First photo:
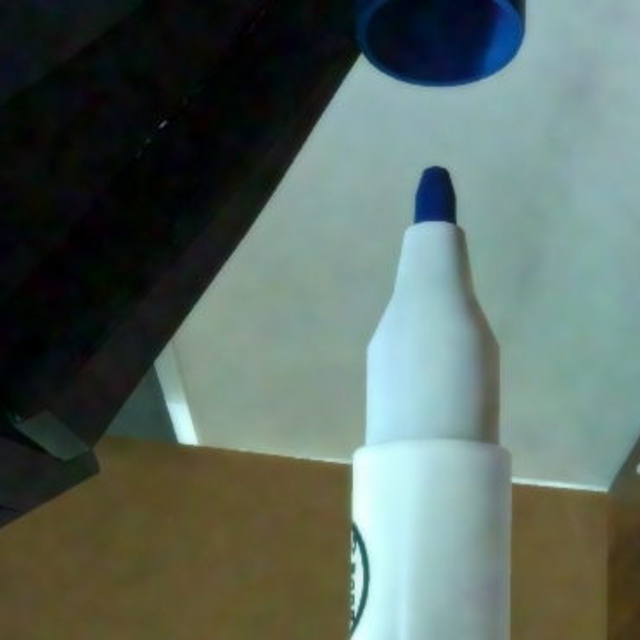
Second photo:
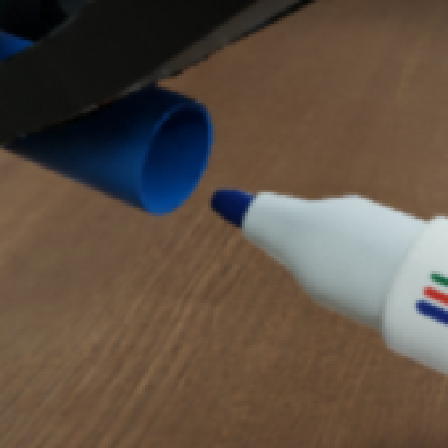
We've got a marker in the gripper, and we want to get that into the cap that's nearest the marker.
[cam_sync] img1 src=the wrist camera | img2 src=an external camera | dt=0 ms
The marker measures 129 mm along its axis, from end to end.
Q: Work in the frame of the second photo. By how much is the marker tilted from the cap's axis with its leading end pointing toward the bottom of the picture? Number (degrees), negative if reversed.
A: 0

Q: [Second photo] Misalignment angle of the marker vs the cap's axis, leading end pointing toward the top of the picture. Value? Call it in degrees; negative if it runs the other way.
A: 0

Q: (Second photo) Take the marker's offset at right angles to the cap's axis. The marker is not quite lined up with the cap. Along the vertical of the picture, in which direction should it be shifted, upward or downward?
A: Upward

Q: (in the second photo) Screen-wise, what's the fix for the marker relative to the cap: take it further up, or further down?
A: Take it further up on the screen.

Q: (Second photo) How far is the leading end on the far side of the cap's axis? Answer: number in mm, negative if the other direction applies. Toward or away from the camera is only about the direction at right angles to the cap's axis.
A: -4

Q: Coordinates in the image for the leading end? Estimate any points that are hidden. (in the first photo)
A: (435, 165)

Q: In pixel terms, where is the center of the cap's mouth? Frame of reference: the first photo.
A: (439, 38)

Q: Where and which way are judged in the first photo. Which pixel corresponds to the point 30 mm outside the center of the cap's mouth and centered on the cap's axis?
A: (433, 372)

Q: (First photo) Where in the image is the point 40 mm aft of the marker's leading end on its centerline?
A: (430, 582)

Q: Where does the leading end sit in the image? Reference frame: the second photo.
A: (212, 197)

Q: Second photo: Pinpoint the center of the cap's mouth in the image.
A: (176, 158)

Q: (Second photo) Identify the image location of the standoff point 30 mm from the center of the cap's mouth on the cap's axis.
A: (385, 240)

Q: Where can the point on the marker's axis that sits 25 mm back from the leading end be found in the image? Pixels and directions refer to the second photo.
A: (396, 273)

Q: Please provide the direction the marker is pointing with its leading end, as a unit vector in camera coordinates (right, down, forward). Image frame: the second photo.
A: [-0.85, -0.31, 0.42]

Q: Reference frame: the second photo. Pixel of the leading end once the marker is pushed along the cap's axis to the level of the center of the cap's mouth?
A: (152, 172)

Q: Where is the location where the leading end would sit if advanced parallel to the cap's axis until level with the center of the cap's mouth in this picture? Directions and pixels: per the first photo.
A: (437, 69)
